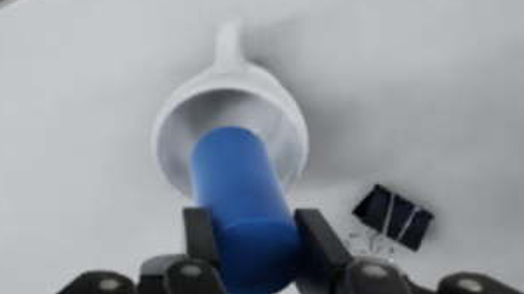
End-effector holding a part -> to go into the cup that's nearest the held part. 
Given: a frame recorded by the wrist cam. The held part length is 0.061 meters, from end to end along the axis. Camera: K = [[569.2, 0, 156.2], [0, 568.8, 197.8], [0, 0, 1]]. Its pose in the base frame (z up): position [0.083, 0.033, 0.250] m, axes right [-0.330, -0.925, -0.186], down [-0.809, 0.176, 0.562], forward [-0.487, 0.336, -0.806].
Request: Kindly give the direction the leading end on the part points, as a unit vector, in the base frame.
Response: [0.01, 0.20, -0.98]

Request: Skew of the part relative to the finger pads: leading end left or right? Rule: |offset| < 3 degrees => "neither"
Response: neither

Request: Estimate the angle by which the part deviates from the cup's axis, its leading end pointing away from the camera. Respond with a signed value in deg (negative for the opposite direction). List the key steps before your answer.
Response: Leading end at x=228, y=161
50 mm back along its center line: x=248, y=239
If it were straight, that would be at x=214, y=244
The difference has a component of 9.2 px towards the camera
At about 2.58 px/mm, that's 9.2 / 2.58 = 3.6 mm
Its tail end leans asin(3.6 / 50) = 4° that way, so its leading end points away from the camera
Answer: 4

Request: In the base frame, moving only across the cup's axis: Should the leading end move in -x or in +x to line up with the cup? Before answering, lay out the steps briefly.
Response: Move right ≈ -1.1 mm, along [-0.40, -0.91, 0.00]
Move away from the camera ≈ 6.0 mm, along [-0.91, 0.40, 0.00]
x: -1.1 × -0.4 + 6.0 × -0.91 = -5.0 mm
Answer: -x

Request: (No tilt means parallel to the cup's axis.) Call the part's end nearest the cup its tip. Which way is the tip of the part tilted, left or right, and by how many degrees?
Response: Left, 11 degrees

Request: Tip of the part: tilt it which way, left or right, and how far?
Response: 11° to the right

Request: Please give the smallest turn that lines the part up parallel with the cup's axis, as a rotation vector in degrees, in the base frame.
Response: [-12, 1, 0]

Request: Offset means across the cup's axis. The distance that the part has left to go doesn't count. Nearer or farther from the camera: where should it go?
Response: farther

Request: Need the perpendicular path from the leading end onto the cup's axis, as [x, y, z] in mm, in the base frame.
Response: [-5.1, 3.4, 0.0]
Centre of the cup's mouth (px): x=226, y=154
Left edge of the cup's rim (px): x=158, y=143
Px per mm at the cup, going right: 2.5
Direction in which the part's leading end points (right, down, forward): [-0.01, -0.52, 0.85]
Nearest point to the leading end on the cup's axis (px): x=223, y=174
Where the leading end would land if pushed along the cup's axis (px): x=231, y=142
